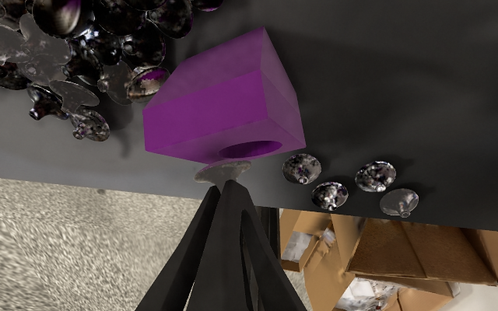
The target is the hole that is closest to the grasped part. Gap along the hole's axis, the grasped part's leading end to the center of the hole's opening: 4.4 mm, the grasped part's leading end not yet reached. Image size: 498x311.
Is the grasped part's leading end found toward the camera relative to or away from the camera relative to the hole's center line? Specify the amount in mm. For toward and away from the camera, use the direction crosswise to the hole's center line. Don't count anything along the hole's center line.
Can't tell exactly from this view: somewhere between 8.0 mm toward and 2.0 mm away. A closer look or another angle would help.

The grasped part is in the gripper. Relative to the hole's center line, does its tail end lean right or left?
Right

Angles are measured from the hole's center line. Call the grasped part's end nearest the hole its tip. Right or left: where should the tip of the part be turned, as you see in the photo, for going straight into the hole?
right

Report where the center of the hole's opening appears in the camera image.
[249, 150]

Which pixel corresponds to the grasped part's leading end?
[220, 162]

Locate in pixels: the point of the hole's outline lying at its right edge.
[282, 145]

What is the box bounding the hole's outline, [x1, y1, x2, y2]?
[217, 140, 281, 158]

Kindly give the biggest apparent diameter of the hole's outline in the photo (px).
65

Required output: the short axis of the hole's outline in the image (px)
15

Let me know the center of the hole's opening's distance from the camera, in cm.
14.7 cm

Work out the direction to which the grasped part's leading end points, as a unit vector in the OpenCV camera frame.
[-0.27, -0.94, 0.22]

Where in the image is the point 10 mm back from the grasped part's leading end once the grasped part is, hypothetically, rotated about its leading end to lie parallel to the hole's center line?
[223, 181]

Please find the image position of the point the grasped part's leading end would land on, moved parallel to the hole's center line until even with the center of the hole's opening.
[219, 153]
